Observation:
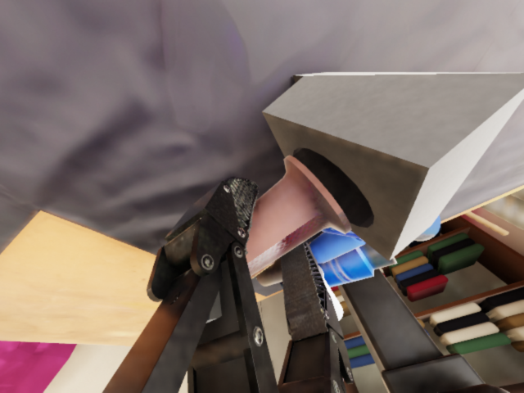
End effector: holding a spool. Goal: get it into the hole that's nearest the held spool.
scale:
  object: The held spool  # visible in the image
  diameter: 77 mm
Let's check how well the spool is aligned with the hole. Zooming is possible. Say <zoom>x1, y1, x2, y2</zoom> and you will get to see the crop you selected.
<zoom>200, 50, 430, 280</zoom>
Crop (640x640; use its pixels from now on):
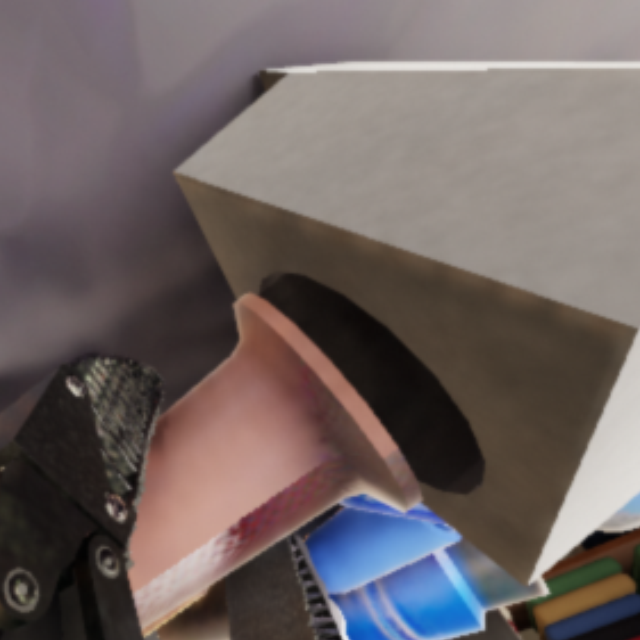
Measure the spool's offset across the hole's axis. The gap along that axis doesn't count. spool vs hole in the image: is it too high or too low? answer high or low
high
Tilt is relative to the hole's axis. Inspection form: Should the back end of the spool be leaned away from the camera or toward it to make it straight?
The back end should be leaned 6° toward the camera.
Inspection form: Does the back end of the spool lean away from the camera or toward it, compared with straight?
The back end leans 6° away from the camera.
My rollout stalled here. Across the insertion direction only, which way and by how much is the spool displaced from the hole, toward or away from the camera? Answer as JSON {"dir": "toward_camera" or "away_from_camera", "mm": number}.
{"dir": "away_from_camera", "mm": 8.4}
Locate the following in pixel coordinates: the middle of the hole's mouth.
[352, 385]
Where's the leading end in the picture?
[322, 396]
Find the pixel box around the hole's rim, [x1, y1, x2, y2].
[259, 272, 484, 493]
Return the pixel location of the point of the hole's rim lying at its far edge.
[324, 407]
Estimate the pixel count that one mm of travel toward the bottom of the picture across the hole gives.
3.6
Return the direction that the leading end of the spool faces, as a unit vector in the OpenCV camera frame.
[0.78, -0.61, -0.12]
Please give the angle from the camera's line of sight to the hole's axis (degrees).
72 degrees
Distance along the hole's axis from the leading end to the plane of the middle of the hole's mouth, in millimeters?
5.9 mm
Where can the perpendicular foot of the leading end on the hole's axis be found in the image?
[336, 398]
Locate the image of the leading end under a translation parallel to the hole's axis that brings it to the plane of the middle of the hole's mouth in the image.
[337, 383]
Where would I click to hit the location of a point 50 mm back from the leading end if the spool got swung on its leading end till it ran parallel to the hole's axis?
[197, 503]
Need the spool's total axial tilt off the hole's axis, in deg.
7 degrees
